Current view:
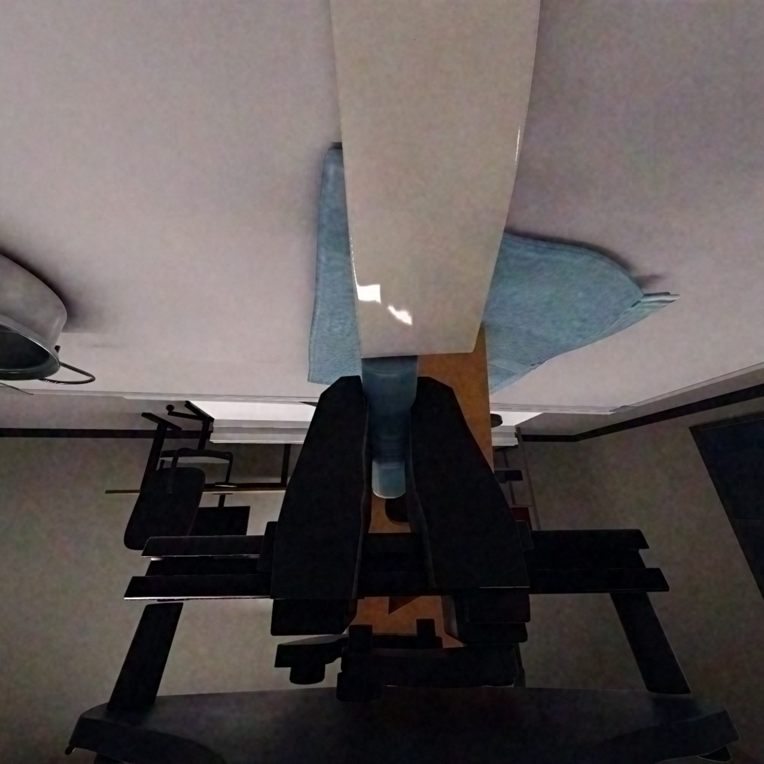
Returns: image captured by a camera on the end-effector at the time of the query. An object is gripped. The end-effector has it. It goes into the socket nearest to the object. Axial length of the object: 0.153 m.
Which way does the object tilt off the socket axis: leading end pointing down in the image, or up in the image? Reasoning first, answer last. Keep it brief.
Leading end at (389, 497)
50 mm back along its center line: (389, 410)
If it were straight, that would be at (391, 495)
The difference has a component of 87.9 px up in the image
At about 3.95 px/mm, that's 87.9 / 3.95 = 22.3 mm
Its rear end leans asin(22.3 / 50) = 26° that way, so its leading end points down in the image
Answer: down

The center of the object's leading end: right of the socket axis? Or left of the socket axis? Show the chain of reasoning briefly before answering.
Leading end at (389, 497), socket at (404, 503)
Gap along the axis ≈ 2.2 mm
Pushed straight in, it lands at (389, 497)
Its miss has a component of 15.1 px left
Scale that way ≈ 2.5 px/mm
Offset = 15.1 / 2.5 = 6.0 mm
Answer: left

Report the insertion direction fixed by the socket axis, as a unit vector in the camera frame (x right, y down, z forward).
[0.02, 0.38, 0.93]

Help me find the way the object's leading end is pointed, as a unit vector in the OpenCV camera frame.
[0.02, 0.75, 0.66]

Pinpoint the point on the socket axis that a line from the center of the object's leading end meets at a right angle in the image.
(405, 503)

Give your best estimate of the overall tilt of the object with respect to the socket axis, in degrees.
26°
